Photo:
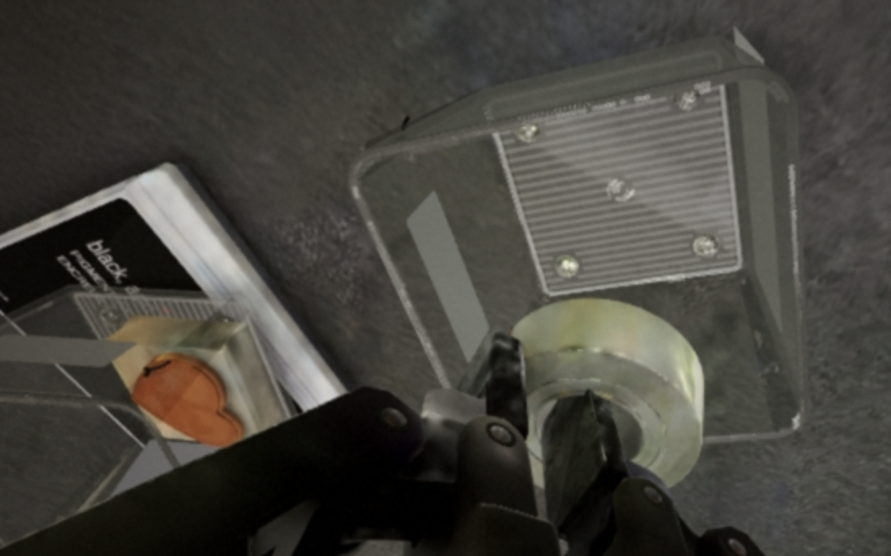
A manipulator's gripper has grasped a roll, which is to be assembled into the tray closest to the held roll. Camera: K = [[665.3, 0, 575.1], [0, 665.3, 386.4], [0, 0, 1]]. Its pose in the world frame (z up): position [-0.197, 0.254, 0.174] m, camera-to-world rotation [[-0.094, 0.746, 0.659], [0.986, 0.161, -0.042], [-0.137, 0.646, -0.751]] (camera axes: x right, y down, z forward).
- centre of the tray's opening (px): (597, 310)
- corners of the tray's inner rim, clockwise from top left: (348, 164), (782, 72), (801, 430), (485, 455)
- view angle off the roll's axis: 43°
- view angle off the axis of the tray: 35°
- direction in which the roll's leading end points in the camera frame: [0.16, -0.68, 0.71]
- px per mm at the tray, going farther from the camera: 3.3
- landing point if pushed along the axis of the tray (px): (602, 361)

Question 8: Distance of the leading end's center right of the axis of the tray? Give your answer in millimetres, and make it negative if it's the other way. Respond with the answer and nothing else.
4

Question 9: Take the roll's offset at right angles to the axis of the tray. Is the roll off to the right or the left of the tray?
It's off to the right.

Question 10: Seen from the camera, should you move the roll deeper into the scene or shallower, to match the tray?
Shallower

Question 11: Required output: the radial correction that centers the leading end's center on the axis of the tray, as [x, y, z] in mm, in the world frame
[-16.1, -3.2, 0.0]

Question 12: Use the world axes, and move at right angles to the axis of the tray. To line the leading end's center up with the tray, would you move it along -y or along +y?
-y

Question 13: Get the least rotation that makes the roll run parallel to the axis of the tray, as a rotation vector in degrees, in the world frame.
[-1, -3, 0]

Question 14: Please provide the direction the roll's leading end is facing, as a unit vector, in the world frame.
[-0.05, 0.02, -1.00]

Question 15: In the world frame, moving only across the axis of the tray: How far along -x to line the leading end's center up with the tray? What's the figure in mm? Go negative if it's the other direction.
16

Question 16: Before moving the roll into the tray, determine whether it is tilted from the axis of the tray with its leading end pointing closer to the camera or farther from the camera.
closer

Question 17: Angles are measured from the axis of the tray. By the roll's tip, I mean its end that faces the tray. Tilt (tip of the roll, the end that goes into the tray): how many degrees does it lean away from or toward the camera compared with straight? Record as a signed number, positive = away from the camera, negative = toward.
-3°
